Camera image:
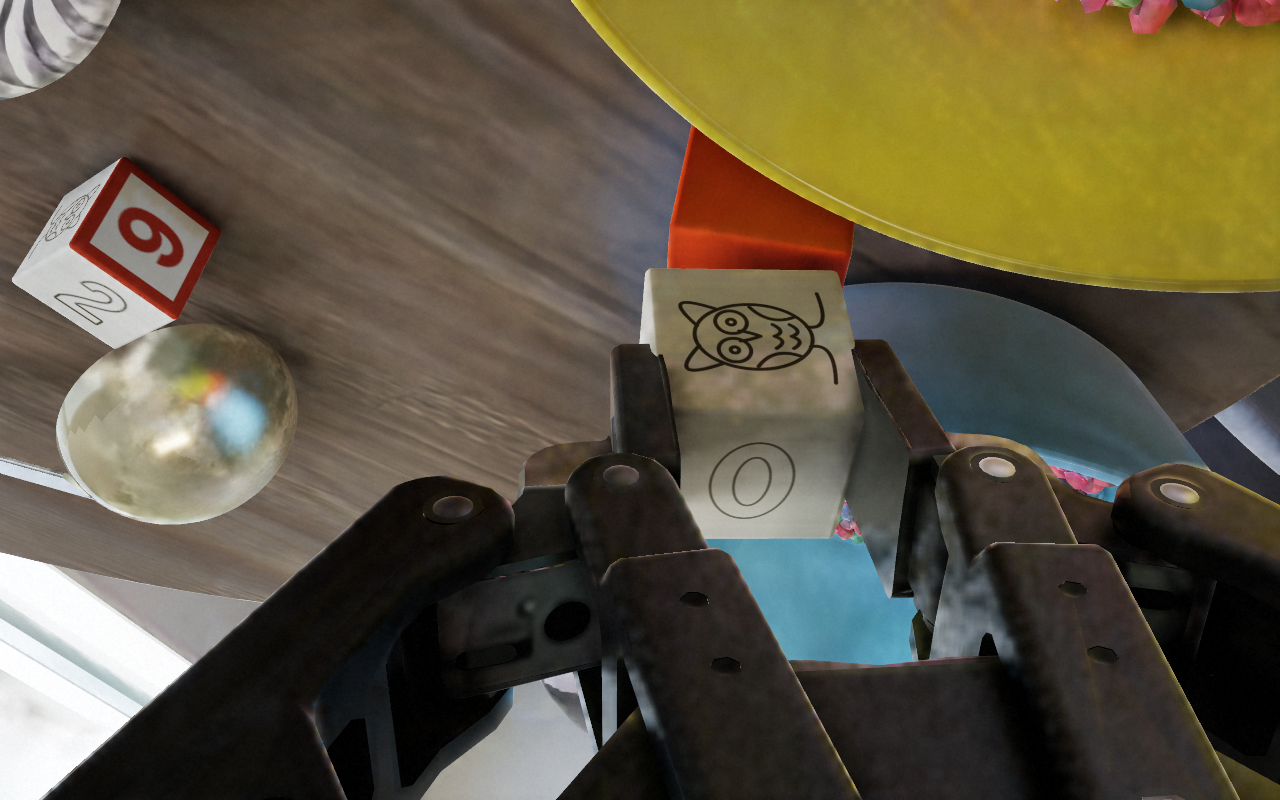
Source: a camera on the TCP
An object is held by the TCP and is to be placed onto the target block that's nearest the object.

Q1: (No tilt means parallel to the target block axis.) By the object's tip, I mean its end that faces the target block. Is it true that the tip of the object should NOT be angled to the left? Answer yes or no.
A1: yes
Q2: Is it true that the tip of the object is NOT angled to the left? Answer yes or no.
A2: no
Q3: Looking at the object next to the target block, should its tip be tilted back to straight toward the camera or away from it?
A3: Its tip should be tilted back toward the camera.
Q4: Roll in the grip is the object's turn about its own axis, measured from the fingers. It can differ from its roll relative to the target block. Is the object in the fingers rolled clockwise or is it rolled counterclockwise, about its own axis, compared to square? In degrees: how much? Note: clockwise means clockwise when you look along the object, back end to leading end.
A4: Clockwise, 1°
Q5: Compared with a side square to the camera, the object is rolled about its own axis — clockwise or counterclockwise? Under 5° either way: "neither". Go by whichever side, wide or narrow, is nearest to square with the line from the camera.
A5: Clockwise
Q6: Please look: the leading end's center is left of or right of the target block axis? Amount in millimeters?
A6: Left, 2 mm
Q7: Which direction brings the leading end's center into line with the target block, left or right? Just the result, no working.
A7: Right
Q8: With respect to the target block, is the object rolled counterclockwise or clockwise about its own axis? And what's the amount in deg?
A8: Clockwise, 1°
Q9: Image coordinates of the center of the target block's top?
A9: [750, 299]
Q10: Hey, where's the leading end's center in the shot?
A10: [731, 335]
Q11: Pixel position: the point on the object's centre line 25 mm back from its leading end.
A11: [748, 456]
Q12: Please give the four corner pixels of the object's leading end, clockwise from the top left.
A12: [645, 265], [839, 267], [806, 397], [634, 397]
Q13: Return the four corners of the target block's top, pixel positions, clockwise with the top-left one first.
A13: [668, 227], [853, 254], [824, 364], [660, 339]
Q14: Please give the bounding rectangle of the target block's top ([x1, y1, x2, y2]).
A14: [660, 227, 853, 364]
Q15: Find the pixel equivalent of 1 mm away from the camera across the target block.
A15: 3.9
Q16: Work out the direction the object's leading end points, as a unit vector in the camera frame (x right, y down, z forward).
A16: [-0.05, -0.75, 0.66]
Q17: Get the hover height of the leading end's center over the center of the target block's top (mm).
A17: 8 mm
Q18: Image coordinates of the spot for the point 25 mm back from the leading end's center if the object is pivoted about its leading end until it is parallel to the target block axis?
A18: [709, 466]
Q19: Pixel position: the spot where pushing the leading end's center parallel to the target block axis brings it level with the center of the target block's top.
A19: [737, 297]
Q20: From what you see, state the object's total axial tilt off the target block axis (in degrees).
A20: 14°
